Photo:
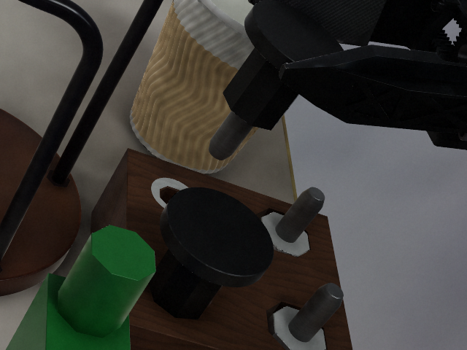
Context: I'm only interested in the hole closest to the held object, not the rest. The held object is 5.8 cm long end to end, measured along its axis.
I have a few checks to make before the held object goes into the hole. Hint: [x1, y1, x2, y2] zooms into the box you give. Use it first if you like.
[80, 70, 270, 260]
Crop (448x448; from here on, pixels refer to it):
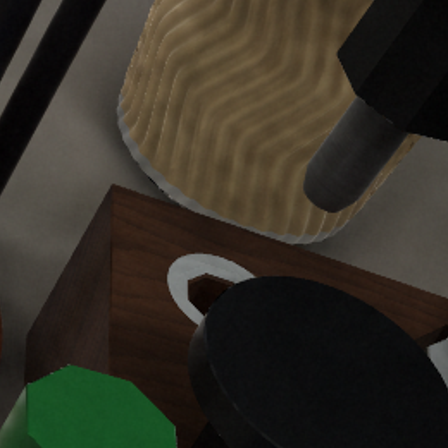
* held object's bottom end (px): (321, 197)
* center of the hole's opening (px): (223, 297)
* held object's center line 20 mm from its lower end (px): (388, 107)
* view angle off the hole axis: 53.5°
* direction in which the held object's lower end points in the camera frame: [-0.52, 0.68, 0.51]
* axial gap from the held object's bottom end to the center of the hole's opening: 27.3 mm
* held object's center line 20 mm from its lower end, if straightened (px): (379, 105)
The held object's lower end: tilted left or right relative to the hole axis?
left
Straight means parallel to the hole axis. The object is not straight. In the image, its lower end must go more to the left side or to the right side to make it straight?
right
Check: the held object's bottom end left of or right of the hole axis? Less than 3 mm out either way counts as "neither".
right
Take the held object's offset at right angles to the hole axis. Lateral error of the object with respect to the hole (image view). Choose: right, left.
Right
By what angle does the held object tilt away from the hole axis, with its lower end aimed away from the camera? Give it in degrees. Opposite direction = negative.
-2.7
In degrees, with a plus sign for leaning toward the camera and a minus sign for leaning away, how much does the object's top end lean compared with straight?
-2.7°
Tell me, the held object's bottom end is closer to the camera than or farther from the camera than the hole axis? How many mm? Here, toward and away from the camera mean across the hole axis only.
0.4 mm closer
